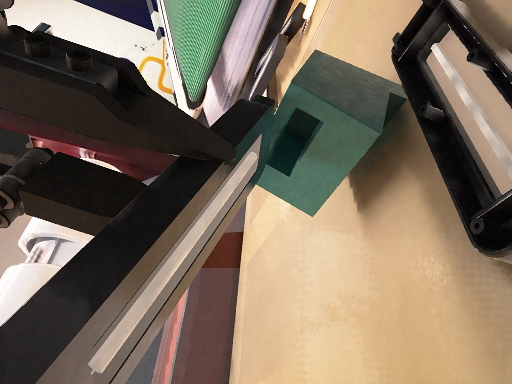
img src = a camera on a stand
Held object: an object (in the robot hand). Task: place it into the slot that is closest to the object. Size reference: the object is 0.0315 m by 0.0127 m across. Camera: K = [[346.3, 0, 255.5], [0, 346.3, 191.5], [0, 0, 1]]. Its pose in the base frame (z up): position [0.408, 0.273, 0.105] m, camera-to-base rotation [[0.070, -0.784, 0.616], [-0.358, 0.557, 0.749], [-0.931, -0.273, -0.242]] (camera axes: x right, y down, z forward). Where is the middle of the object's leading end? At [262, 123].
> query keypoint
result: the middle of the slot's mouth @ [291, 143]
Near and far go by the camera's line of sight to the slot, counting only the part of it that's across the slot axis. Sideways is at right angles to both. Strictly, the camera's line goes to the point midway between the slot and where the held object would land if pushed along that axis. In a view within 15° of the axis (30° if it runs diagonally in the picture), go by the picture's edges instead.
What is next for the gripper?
Turn the object 16.5 degrees clockwise, as seen from its rear end. Move the object 14.6 mm right and 2.4 mm to the far side. Then push it straight in.

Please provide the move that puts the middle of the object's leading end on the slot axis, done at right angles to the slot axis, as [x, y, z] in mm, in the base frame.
[-5.1, 2.8, -13.5]

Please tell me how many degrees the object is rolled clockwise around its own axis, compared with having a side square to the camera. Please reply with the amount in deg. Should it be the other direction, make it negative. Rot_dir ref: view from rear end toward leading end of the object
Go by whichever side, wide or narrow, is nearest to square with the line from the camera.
-27.7

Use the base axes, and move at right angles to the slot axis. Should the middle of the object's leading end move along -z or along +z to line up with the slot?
-z

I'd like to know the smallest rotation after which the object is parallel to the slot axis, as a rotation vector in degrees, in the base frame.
[0, -1, 0]

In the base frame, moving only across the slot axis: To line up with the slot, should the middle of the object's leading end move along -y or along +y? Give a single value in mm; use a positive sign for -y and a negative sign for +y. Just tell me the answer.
-2.8

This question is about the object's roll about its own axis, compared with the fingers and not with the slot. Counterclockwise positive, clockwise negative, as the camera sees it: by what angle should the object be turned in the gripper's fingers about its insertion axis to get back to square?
-11.4°
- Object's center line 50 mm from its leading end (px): [204, 195]
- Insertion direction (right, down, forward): [0.35, -0.60, 0.72]
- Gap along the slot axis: 2.6 mm
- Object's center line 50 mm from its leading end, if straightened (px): [207, 198]
